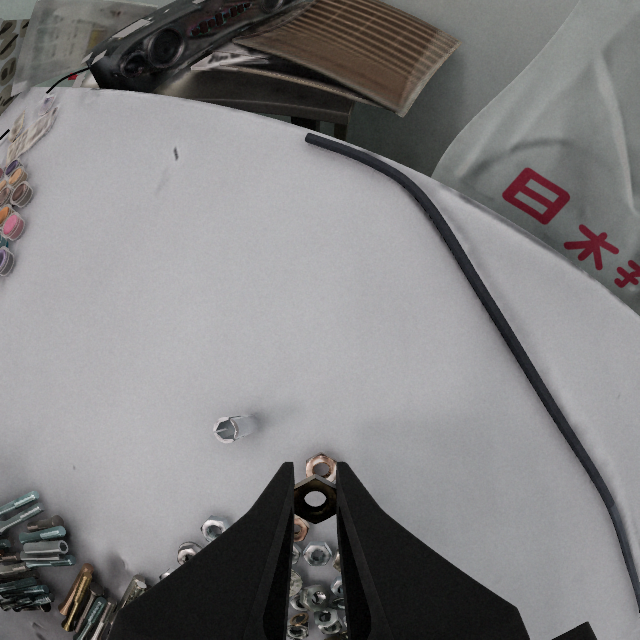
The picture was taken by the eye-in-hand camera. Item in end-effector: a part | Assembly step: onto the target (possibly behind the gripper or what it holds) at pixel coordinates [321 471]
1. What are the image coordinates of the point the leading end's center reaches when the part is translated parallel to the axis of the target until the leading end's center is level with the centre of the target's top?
(315, 467)
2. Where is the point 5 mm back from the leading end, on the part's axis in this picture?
(315, 500)
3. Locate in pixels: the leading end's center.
(315, 495)
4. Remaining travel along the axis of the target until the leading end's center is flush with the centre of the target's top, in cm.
Can't tell exactly from nearly end-on: probably 4.70 to 6.50 cm. A side view would settle it.
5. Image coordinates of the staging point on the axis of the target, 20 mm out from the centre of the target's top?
(322, 480)
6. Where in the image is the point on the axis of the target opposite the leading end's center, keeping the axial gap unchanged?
(325, 500)
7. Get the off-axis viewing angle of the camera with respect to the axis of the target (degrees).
12
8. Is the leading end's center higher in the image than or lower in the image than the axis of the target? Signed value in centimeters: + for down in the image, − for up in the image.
-0.17
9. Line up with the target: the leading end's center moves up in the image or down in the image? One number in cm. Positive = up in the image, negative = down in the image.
-0.17
